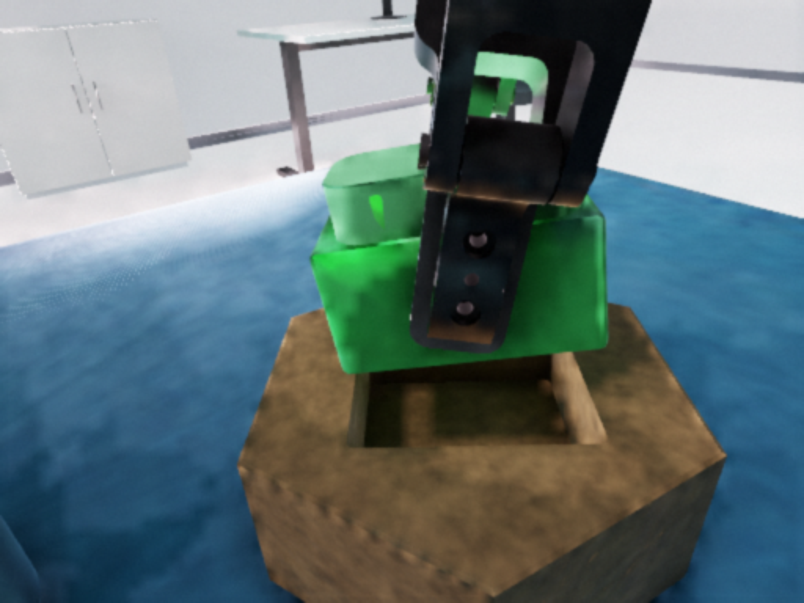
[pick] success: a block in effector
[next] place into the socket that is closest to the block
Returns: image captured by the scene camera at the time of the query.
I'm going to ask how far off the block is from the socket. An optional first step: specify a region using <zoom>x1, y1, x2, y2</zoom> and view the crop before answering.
<zoom>290, 50, 790, 550</zoom>
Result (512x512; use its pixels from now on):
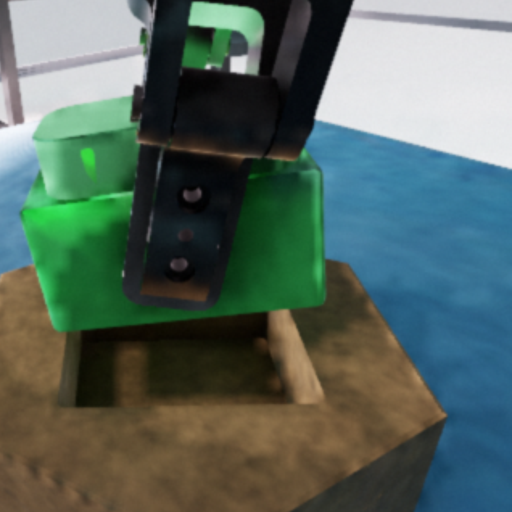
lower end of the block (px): x=180, y=255
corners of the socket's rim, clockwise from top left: x=75, y=276, x=272, y=270, x=327, y=403, x=54, y=408
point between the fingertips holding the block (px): x=166, y=224
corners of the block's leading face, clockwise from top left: x=81, y=221, x=280, y=195, x=327, y=306, x=51, y=334
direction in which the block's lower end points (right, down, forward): [0.18, 0.85, 0.50]
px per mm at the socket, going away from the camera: 2.0
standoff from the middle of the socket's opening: 21.6 mm
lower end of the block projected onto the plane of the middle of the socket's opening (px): x=180, y=315
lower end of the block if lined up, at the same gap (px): x=180, y=267
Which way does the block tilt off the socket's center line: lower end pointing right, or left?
right
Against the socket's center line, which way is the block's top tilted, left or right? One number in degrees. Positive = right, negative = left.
-7.6
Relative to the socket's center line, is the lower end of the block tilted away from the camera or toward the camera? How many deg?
away, 1.0°
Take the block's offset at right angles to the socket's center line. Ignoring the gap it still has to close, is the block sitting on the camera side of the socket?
No
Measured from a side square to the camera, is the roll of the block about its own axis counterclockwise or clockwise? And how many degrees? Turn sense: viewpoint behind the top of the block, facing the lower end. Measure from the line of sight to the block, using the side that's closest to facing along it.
clockwise, 2.6°
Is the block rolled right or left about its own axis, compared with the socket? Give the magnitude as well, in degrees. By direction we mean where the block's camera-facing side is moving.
left, 2.9°
